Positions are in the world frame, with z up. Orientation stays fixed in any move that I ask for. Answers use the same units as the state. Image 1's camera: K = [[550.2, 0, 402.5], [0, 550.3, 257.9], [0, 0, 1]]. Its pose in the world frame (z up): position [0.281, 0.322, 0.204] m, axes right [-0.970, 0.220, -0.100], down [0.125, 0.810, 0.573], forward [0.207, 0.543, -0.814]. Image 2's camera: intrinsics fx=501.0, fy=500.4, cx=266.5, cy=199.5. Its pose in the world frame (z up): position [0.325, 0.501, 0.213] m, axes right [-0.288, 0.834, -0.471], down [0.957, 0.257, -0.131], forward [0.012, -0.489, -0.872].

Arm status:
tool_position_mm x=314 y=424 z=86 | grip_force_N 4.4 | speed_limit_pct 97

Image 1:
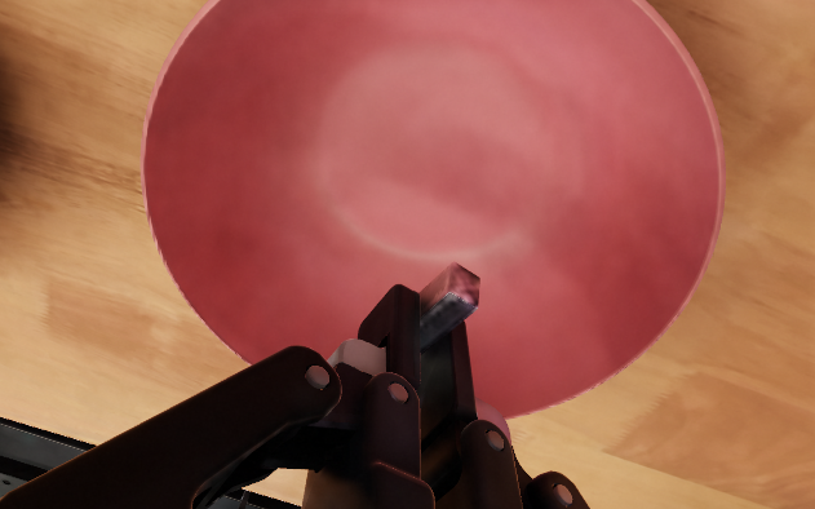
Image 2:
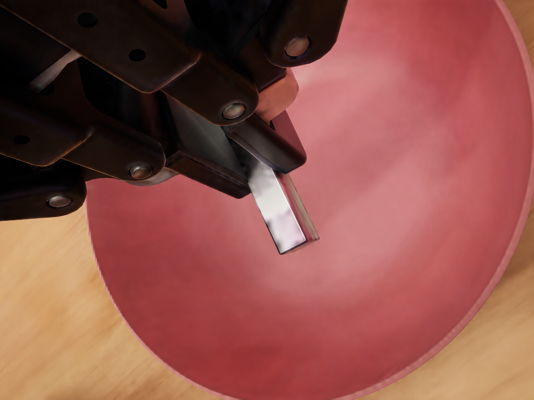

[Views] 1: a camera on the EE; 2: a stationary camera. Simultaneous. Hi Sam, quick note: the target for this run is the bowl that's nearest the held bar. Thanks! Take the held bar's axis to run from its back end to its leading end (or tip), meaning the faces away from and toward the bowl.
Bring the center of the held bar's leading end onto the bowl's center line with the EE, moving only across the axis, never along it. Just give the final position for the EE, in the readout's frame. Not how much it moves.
x=309 y=409 z=86
